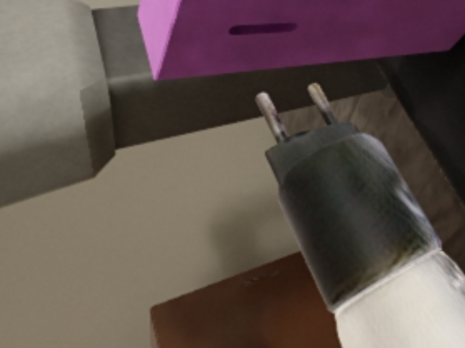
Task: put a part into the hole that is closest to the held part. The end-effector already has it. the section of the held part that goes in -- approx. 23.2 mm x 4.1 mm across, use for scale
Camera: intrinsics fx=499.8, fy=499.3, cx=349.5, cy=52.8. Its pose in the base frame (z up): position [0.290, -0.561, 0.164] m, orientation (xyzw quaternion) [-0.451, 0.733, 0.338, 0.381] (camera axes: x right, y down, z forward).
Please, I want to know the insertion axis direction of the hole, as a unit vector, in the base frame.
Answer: [0.97, 0.24, 0.00]

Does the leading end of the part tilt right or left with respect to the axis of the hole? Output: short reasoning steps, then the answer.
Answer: Leading end at (287,90)
50 mm back along its center line: (363,237)
If it were straight, that would be at (348,245)
The difference has a component of 16.5 px right
At about 3.73 px/mm, that's 16.5 / 3.73 = 4.4 mm
Its tail end leans asin(4.4 / 50) = 5° that way, so its leading end points left
So: left

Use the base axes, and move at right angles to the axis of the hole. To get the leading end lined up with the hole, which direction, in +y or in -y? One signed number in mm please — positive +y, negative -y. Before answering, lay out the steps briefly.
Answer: Move right ≈ 0.4 mm, along [0.09, -0.39, -0.92]
Move away from the camera ≈ -7.2 mm, along [-0.22, 0.89, -0.40]
y: 0.4 × -0.39 + -7.2 × 0.89 = -6.6 mm
So: -6.6

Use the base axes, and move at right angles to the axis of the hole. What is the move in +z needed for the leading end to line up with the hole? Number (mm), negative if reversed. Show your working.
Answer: Move right ≈ 0.4 mm, along [0.09, -0.39, -0.92]
Move away from the camera ≈ -7.2 mm, along [-0.22, 0.89, -0.40]
z: 0.4 × -0.92 + -7.2 × -0.4 = 2.5 mm
So: 2.5

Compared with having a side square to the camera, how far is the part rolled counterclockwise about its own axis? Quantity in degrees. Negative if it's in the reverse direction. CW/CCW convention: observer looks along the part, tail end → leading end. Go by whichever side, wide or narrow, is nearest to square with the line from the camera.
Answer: -35

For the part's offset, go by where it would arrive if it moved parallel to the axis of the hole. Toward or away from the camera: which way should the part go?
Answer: Toward the camera

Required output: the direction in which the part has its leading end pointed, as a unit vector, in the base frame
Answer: [0.95, 0.29, 0.07]

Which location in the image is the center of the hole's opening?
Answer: (264,28)

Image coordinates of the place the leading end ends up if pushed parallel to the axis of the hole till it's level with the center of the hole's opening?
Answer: (267,40)
